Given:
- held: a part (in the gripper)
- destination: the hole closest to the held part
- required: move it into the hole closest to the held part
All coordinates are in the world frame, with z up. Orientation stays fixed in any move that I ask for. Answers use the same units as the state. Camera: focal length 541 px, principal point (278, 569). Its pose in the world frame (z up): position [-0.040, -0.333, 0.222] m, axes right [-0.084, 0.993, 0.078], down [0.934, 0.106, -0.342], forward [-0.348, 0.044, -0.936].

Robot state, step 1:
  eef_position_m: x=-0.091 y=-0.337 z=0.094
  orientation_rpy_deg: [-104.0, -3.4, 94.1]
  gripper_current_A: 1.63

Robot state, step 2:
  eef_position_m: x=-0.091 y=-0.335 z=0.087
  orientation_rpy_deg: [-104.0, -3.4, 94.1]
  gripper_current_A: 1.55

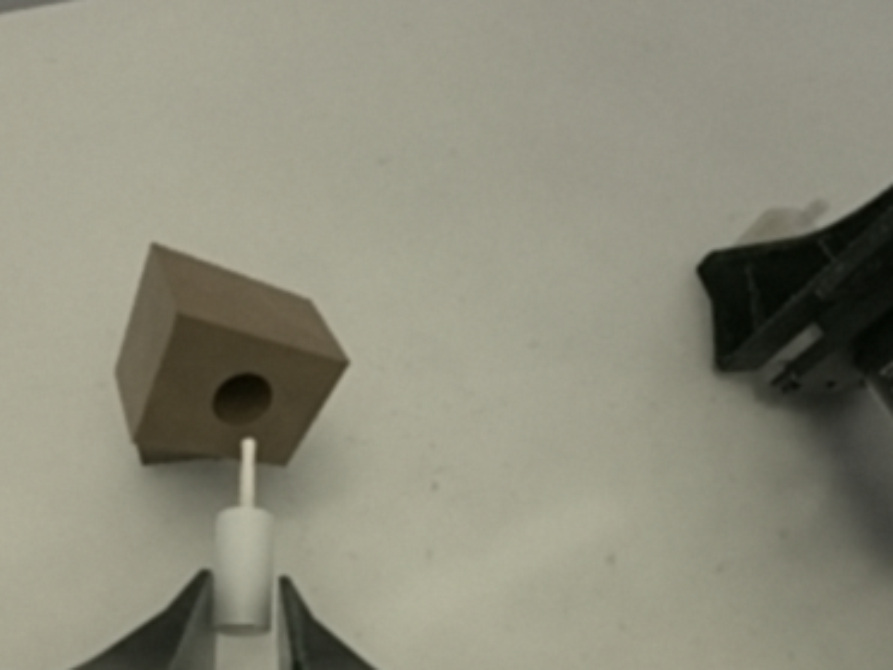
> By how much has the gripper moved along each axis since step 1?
x=0.000 y=0.002 z=-0.007
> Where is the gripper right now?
x=-0.091 y=-0.335 z=0.087
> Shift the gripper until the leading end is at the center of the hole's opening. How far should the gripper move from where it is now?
x=-0.019 y=-0.004 z=-0.008
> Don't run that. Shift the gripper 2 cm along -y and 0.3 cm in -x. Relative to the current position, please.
x=-0.003 y=-0.020 z=0.000
